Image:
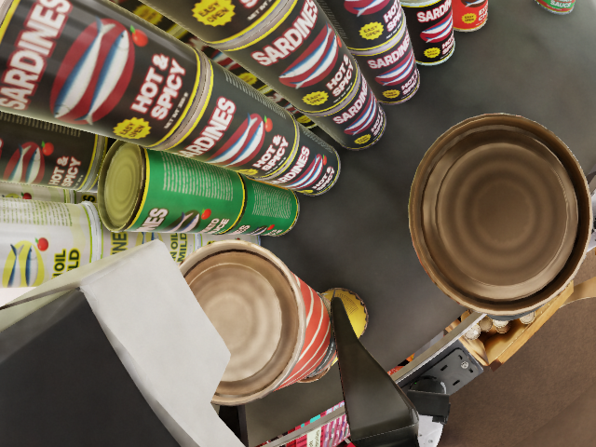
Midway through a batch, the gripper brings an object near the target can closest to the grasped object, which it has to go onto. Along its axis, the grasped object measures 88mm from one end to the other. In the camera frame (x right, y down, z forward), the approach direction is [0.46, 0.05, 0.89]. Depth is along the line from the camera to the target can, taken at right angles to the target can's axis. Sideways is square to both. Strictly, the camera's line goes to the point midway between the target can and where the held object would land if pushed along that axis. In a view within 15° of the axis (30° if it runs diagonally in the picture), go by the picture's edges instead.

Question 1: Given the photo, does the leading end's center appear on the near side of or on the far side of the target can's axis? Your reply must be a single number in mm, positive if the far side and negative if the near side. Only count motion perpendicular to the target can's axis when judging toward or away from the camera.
-18.9
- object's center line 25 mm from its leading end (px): [283, 331]
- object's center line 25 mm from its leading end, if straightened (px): [273, 346]
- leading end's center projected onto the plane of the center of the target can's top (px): [310, 325]
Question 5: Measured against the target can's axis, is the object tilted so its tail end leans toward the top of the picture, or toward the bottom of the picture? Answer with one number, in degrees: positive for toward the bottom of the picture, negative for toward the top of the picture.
-9
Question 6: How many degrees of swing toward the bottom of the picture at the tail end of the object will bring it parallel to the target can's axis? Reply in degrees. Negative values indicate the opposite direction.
9
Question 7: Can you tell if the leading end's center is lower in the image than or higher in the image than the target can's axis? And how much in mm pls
higher, 6.5 mm
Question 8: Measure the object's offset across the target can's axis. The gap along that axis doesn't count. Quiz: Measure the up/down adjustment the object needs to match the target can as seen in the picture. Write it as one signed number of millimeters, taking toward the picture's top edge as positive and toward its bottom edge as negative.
-6.5 mm
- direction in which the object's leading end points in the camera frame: [0.27, 0.38, 0.89]
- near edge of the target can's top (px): [326, 327]
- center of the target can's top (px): [295, 346]
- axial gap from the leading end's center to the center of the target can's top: 19.1 mm
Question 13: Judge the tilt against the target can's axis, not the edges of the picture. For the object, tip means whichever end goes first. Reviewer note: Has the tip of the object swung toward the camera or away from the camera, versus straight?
The tip has swung 20° away from the camera.
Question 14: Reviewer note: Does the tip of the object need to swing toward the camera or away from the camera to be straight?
The tip needs to swing 20° toward the camera.
